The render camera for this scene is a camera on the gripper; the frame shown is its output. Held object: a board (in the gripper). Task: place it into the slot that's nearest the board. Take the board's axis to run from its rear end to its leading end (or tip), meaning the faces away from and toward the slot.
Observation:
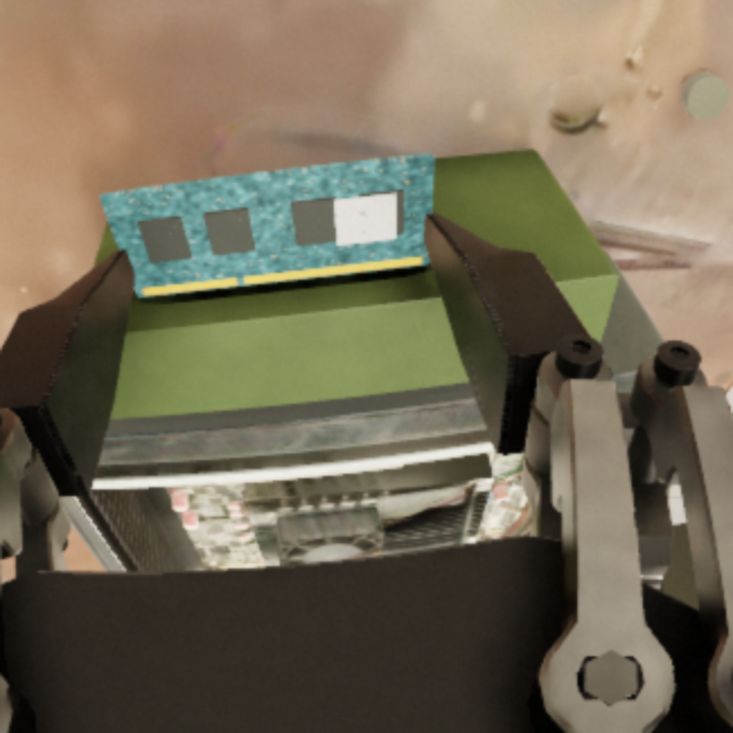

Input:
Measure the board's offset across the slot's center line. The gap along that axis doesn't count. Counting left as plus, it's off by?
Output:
0.8 mm

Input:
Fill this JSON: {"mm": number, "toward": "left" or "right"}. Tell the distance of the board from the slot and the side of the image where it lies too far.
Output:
{"mm": 0.8, "toward": "left"}

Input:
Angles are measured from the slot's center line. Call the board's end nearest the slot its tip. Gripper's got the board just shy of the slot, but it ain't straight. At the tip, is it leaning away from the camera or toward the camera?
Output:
Away

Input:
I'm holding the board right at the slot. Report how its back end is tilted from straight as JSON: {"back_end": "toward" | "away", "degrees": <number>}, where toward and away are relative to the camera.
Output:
{"back_end": "toward", "degrees": 5}
